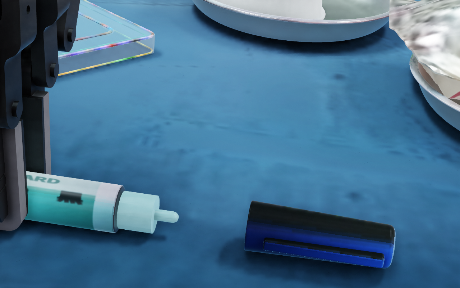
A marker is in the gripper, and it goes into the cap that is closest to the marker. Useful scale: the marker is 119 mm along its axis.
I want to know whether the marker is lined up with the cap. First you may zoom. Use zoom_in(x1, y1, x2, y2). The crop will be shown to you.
zoom_in(70, 38, 320, 288)
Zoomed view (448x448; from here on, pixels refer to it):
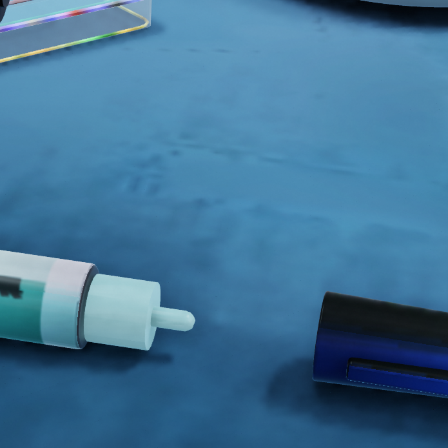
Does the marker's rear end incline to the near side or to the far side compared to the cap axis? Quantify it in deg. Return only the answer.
0°
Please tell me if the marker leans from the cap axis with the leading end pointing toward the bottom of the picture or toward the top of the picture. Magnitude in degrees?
0°
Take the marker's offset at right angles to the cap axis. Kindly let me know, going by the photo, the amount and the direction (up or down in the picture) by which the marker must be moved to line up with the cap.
Up, 1.1 mm
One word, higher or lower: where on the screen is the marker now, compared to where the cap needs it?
lower
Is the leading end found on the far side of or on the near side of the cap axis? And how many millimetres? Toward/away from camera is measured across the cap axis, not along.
Can't tell exactly from this view: probably between 4.0 mm to the near side and 10.0 mm to the far side. I'd look again from closer, or from another side.
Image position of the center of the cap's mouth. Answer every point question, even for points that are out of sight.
(319, 335)
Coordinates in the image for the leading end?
(194, 322)
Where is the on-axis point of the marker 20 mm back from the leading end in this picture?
(88, 306)
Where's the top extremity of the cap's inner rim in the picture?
(325, 297)
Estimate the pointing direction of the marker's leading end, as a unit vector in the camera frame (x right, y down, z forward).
[0.99, 0.14, -0.09]
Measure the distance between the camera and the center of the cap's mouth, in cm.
25.4 cm
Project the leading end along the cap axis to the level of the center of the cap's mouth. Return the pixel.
(318, 341)
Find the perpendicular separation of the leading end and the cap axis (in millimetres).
1.5
